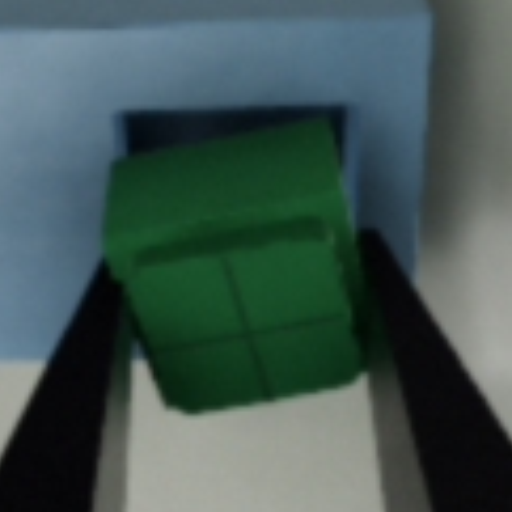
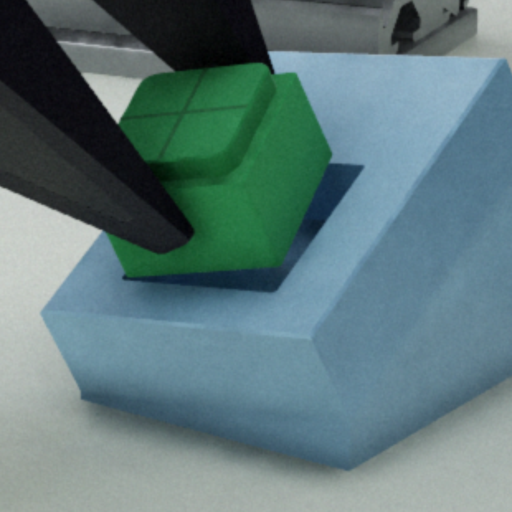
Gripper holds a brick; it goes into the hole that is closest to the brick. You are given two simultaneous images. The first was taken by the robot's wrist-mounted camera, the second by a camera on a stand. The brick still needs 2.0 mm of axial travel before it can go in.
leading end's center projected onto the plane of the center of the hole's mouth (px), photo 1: [242, 219]
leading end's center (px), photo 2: [230, 215]
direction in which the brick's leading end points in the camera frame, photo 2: [0.38, 0.76, 0.52]
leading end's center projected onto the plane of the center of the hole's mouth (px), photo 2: [234, 223]
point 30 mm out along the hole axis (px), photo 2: [182, 94]

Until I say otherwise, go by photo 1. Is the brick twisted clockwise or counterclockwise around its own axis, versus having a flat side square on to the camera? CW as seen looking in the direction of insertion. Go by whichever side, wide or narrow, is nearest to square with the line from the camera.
counterclockwise
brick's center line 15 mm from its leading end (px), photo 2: [200, 151]

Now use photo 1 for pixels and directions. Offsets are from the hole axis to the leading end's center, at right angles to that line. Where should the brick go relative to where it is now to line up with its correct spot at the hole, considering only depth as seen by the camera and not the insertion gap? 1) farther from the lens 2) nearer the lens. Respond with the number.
2

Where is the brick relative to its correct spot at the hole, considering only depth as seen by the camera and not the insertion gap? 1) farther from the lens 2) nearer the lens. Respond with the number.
1

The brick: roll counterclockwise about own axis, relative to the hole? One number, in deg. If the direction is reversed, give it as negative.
+11

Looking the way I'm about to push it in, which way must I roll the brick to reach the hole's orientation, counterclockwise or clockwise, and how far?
Clockwise, 11°.

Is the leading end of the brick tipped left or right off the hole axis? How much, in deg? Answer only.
0°

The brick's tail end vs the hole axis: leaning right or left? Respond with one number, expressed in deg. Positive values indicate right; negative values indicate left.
0

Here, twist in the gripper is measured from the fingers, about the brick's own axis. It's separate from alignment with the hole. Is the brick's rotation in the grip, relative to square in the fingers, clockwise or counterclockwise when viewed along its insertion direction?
Counterclockwise

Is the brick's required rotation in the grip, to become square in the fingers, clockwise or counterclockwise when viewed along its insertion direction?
Clockwise
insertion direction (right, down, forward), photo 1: [-0.11, -0.39, 0.91]
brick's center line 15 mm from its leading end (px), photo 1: [246, 291]

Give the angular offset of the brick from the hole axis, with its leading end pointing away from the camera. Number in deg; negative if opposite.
0
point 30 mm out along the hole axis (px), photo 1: [247, 345]
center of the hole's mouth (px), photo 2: [243, 222]
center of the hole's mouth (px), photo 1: [239, 210]
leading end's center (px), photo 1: [242, 227]
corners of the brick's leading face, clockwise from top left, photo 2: [182, 166], [334, 152], [281, 266], [125, 278]
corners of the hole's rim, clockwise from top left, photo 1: [111, 111], [359, 103], [353, 294], [132, 303]

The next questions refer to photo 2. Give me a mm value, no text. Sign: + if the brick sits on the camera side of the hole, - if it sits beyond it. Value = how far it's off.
-0.9

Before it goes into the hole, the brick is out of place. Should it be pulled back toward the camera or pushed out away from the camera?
Pulled back
